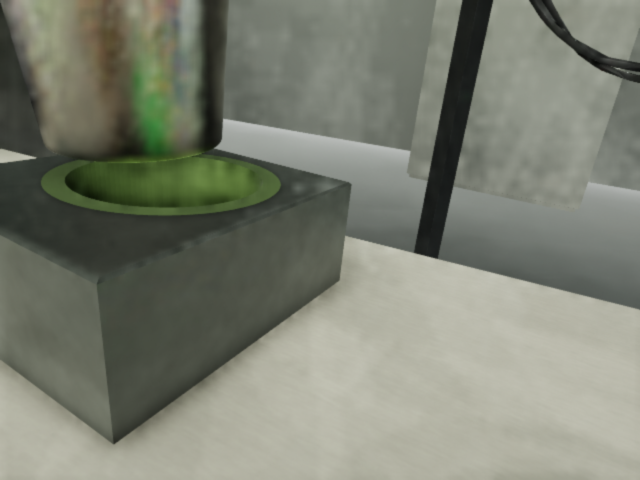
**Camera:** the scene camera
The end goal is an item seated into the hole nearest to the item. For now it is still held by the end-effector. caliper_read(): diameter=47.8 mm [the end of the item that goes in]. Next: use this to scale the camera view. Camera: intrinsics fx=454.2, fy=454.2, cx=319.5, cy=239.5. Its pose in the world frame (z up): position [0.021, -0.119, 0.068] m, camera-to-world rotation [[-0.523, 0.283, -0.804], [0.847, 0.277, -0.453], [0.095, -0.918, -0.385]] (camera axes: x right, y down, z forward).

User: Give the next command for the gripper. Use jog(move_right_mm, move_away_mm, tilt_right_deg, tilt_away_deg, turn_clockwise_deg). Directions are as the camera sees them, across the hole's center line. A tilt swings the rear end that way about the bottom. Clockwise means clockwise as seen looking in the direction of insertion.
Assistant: jog(7.5, -8.7, 3, 2, 0)
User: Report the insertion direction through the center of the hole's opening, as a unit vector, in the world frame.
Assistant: [0.00, 0.00, -1.00]
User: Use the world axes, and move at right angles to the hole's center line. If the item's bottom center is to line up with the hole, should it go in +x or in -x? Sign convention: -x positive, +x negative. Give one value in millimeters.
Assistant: 0.3
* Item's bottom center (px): (138, 141)
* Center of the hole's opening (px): (169, 176)
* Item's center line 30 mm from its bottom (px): (124, 19)
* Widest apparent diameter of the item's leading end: 178 px
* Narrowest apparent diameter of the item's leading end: 39 px
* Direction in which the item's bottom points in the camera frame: [-0.05, 0.90, 0.42]
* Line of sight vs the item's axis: 77°
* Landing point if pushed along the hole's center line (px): (140, 168)
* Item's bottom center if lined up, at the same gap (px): (168, 149)
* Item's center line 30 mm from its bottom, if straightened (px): (131, 19)
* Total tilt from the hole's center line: 3°
